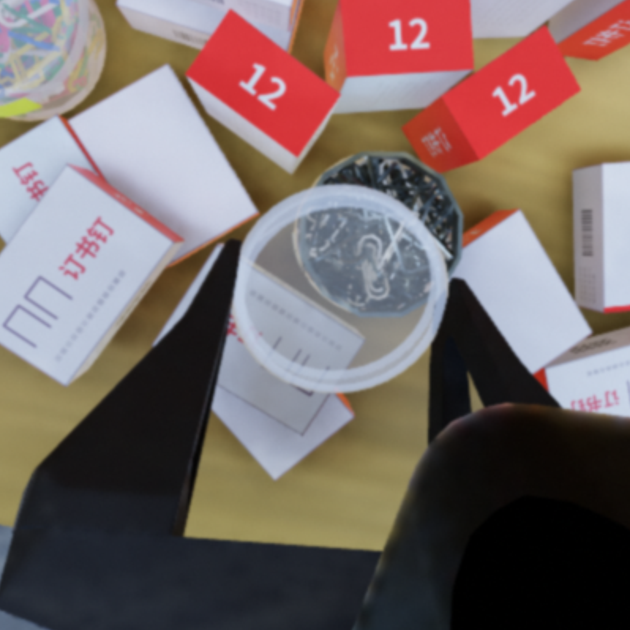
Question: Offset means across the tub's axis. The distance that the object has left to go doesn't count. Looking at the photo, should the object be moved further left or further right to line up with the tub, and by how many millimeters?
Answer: Further right, 14.7 mm
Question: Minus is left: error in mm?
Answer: -14.7 mm
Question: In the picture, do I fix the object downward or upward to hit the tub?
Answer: Fix it upward in the picture.
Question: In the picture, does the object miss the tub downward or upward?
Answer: It misses downward in the picture.
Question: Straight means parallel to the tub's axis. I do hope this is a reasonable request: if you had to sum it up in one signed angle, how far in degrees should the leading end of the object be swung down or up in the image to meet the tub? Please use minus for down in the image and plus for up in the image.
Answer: -16°
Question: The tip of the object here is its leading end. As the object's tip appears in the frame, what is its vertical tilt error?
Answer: Tip tilted up
